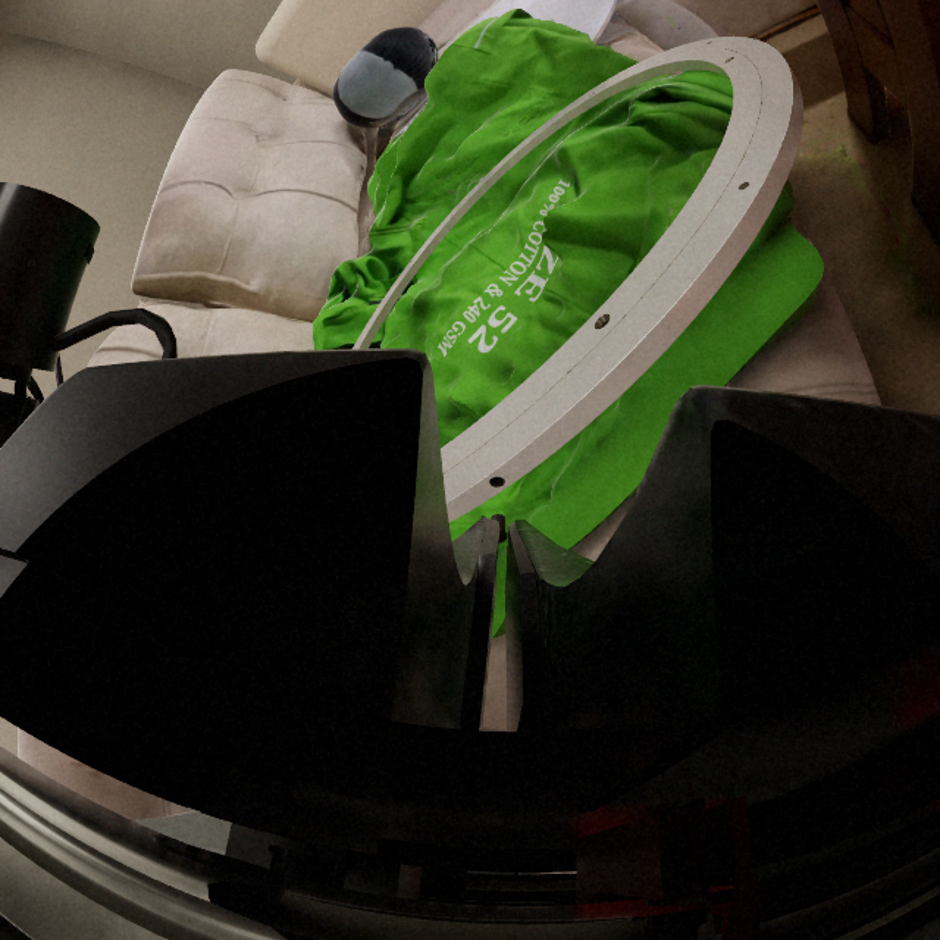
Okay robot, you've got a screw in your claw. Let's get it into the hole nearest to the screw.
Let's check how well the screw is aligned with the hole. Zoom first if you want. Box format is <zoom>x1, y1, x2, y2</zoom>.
<zoom>410, 450, 560, 600</zoom>
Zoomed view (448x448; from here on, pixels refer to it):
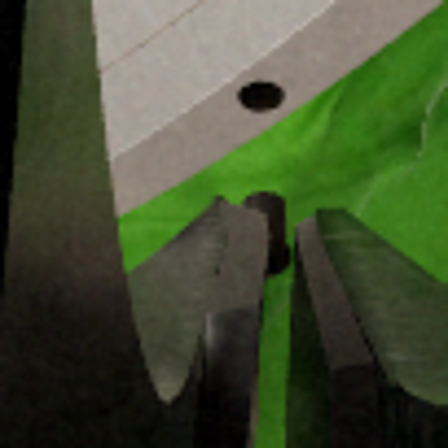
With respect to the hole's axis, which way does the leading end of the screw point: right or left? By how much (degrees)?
Unclear from this view: somewhere between 13° left and 20° right. I'd look again from closer, or from another side.
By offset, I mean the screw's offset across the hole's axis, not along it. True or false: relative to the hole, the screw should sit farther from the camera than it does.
False
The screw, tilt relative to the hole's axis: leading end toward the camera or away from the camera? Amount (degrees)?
Unclear from this view: somewhere between 29° toward and 4° away. A closer look or another angle would help.
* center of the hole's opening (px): (261, 96)
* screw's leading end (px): (263, 204)
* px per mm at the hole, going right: 10.5
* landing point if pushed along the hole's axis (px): (262, 138)
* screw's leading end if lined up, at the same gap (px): (263, 163)
